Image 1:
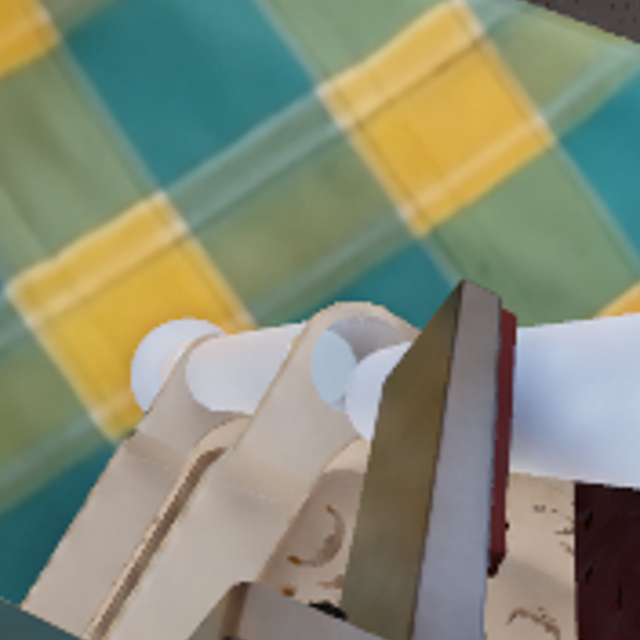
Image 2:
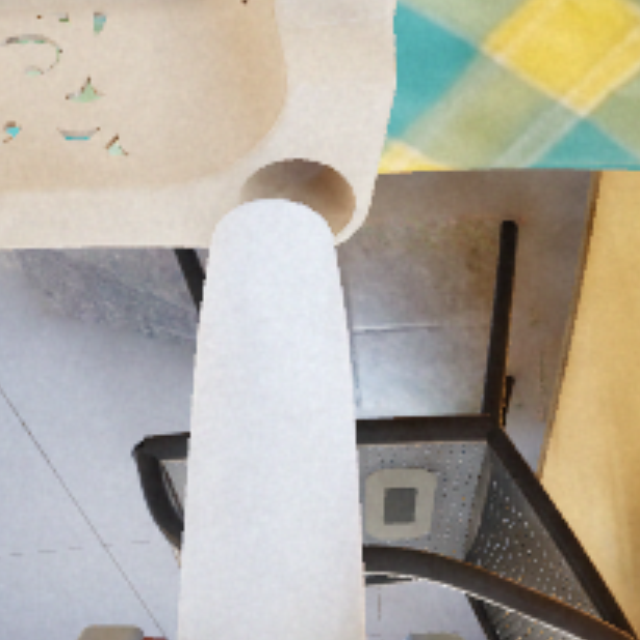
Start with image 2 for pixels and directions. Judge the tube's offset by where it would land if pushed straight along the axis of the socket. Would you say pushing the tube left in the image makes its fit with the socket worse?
Yes

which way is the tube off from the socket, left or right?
left

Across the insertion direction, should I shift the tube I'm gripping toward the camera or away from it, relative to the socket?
I should shift it away from the camera.

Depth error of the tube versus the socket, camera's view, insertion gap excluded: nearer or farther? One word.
nearer

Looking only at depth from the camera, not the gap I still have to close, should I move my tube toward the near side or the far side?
Toward the far side.
